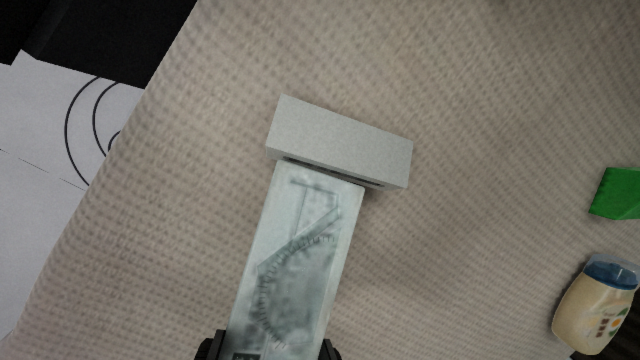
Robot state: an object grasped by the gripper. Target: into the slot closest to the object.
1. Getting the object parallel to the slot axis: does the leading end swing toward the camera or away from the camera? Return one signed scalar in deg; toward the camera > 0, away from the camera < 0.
-7
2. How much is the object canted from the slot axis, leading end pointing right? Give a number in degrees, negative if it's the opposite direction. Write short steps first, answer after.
Leading end at (324, 173)
50 mm back along its center line: (306, 232)
If it were straight, that would be at (309, 234)
The difference has a component of 4.2 px left
At about 1.25 px/mm, that's 4.2 / 1.25 = 3.4 mm
Its tail end leans asin(3.4 / 50) = 4° that way, so its leading end points right
Answer: 4
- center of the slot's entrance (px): (336, 172)
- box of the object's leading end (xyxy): [278, 158, 366, 187]
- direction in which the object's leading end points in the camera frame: [0.29, -0.95, 0.08]
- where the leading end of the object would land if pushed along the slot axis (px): (324, 170)
